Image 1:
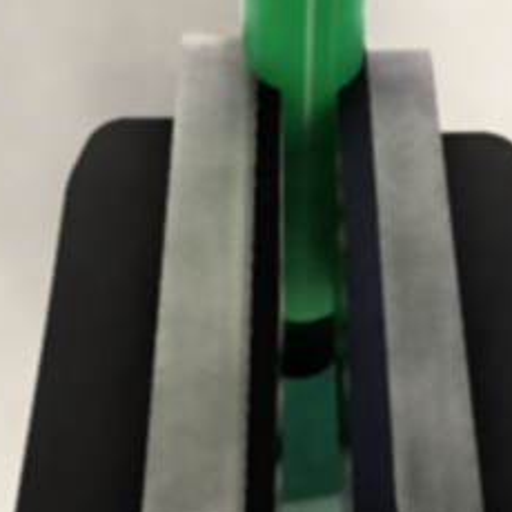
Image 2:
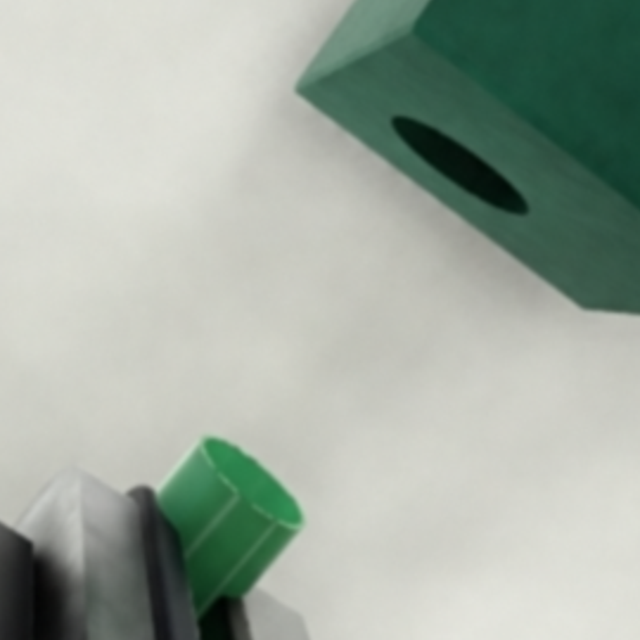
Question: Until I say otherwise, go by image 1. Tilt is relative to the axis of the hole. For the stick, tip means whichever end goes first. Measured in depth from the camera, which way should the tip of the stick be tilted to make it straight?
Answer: Away from the camera

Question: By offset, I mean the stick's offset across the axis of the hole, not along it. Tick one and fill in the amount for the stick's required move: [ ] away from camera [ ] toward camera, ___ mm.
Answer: Away from camera, 2 mm

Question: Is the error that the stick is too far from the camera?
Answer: No
